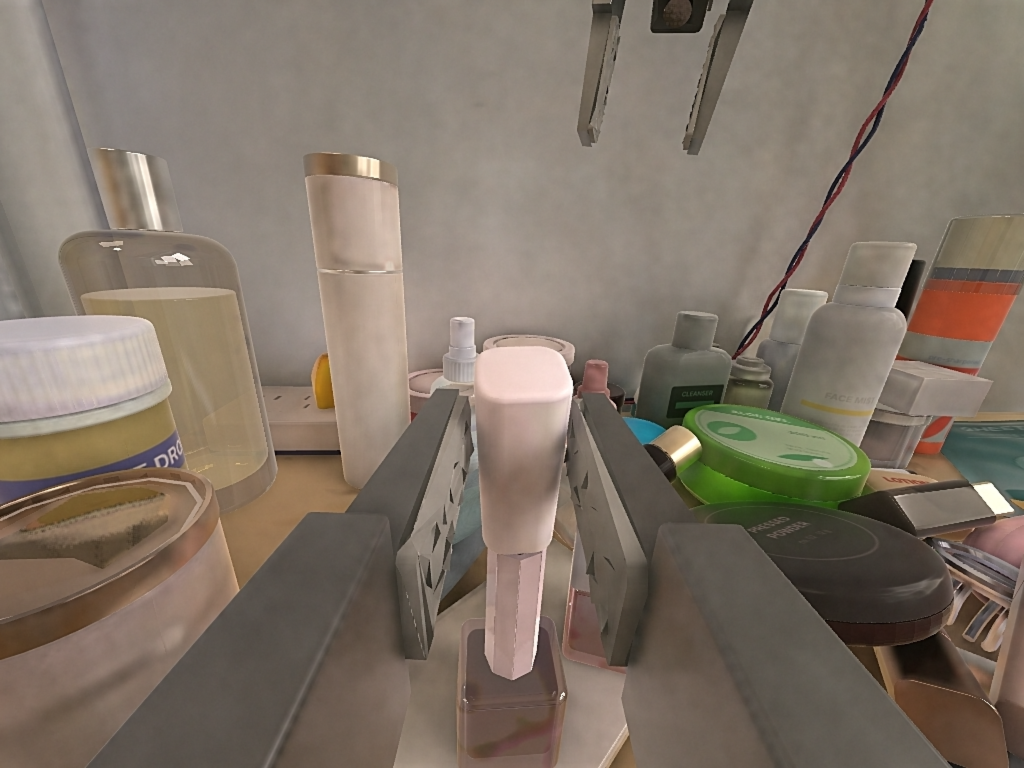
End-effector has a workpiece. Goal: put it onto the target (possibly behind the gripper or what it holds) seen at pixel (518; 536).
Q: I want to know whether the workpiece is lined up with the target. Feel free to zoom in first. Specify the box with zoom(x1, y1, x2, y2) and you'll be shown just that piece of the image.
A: zoom(340, 200, 720, 580)
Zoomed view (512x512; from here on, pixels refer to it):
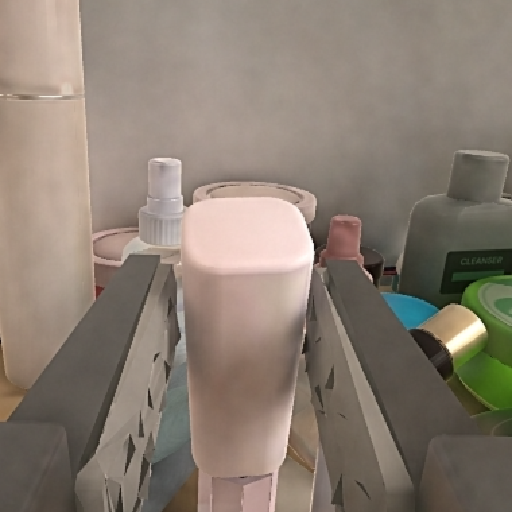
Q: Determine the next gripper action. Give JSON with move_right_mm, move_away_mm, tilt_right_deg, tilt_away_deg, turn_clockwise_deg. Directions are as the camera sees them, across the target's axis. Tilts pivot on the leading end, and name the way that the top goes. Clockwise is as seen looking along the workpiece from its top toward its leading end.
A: {"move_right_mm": 0.6, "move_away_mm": -0.2, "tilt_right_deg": 1, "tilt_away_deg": 16, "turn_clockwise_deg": 0}
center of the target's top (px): (239, 453)
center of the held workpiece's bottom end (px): (237, 433)
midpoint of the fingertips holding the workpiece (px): (240, 309)
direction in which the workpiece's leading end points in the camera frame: [-0.01, 0.81, 0.59]
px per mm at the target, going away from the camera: 4.1
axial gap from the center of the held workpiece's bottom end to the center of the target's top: 4.1 mm
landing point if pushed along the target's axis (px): (236, 452)
